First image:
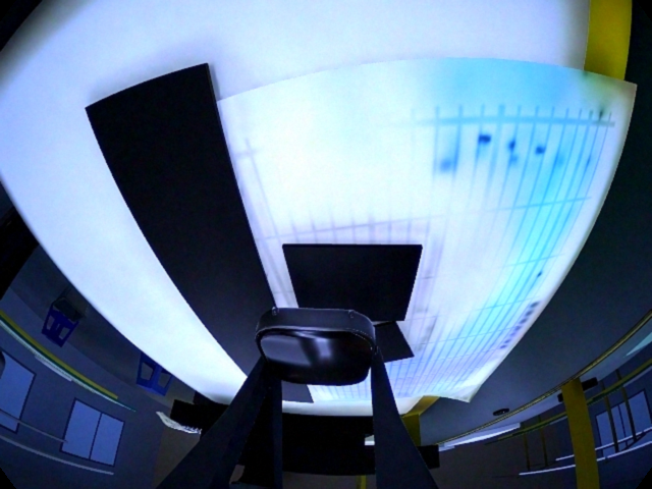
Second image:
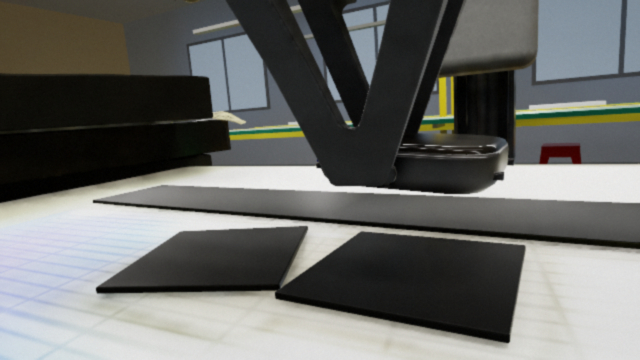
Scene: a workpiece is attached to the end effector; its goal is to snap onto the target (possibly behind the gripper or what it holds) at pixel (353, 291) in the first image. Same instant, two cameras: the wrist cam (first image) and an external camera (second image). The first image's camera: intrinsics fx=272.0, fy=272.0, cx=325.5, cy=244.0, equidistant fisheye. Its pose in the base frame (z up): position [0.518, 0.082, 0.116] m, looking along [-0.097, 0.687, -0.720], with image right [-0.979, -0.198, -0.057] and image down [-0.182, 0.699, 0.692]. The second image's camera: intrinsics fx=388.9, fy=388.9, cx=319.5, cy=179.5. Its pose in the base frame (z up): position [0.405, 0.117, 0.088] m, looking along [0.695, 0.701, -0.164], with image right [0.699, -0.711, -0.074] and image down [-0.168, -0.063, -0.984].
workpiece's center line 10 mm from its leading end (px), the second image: (413, 146)
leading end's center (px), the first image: (318, 337)
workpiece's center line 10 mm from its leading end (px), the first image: (316, 360)
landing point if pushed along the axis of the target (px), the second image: (415, 248)
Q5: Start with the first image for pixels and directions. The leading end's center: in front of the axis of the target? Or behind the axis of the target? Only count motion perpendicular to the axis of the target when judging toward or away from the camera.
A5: behind
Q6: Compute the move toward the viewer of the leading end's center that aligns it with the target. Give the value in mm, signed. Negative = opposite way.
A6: +3.5
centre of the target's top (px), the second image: (411, 266)
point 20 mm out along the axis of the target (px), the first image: (353, 332)
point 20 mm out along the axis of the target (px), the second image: (408, 194)
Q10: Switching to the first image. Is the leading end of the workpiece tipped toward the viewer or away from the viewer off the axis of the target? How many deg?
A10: away, 3°
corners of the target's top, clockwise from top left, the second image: (273, 291), (361, 229), (526, 244), (511, 340)
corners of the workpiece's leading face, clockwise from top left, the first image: (261, 302), (370, 306), (360, 361), (281, 358)
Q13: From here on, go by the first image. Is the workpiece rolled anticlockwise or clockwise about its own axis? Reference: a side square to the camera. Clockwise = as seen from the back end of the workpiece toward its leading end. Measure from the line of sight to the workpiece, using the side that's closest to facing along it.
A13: anticlockwise
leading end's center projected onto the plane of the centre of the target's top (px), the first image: (321, 294)
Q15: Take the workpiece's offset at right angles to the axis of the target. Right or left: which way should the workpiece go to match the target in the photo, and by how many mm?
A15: Right, 13.7 mm
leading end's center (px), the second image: (412, 180)
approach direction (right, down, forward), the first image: [0.06, -0.69, 0.72]
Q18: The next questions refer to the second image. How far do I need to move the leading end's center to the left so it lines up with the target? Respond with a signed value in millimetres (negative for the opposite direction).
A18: +1.3
